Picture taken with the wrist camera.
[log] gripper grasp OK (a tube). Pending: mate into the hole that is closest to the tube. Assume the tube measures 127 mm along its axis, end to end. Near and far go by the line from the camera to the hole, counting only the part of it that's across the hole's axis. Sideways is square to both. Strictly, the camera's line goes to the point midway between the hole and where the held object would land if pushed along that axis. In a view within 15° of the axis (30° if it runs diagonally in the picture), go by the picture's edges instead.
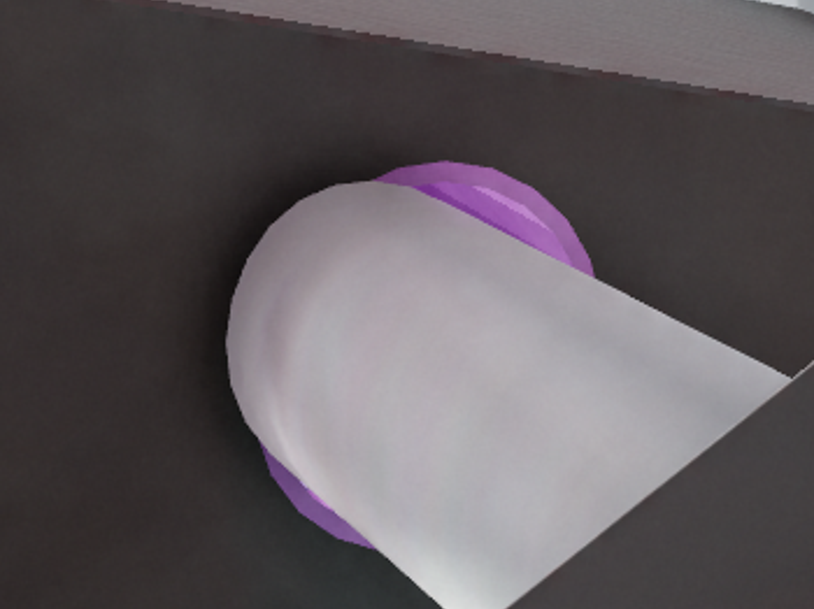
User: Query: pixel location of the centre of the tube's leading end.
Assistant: (366, 333)

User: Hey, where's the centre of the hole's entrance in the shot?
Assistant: (436, 363)

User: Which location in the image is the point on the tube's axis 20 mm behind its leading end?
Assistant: (498, 423)

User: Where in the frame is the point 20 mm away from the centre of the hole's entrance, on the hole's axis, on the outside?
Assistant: (599, 480)

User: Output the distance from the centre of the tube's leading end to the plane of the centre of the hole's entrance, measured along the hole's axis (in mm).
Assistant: 3 mm

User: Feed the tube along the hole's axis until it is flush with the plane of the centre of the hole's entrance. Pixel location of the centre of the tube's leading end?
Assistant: (345, 318)

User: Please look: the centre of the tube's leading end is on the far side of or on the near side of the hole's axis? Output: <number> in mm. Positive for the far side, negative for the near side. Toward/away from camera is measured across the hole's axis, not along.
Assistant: -8

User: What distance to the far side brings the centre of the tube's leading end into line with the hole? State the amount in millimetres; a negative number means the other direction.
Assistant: 8

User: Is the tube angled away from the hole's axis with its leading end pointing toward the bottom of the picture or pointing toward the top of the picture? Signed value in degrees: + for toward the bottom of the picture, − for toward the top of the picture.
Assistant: 0.9

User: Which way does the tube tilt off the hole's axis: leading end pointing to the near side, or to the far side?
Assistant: far side

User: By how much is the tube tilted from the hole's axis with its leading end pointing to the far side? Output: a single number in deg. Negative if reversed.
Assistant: 8.5

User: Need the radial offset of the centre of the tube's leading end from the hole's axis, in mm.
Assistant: 8 mm
